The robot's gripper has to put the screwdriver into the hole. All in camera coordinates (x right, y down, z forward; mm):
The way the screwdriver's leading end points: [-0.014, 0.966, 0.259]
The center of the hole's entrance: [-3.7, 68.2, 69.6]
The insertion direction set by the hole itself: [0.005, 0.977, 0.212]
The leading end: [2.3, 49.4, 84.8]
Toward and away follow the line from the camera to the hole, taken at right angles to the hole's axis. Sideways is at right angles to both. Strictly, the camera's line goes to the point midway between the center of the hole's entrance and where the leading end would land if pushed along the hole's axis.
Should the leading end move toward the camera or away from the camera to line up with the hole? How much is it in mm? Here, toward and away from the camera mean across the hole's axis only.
Toward, 18.6 mm
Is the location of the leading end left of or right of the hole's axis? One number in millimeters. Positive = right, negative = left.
+6.4
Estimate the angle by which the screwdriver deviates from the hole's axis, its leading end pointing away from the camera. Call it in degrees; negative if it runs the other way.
+2.8
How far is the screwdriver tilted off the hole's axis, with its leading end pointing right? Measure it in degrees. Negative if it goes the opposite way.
-1.0
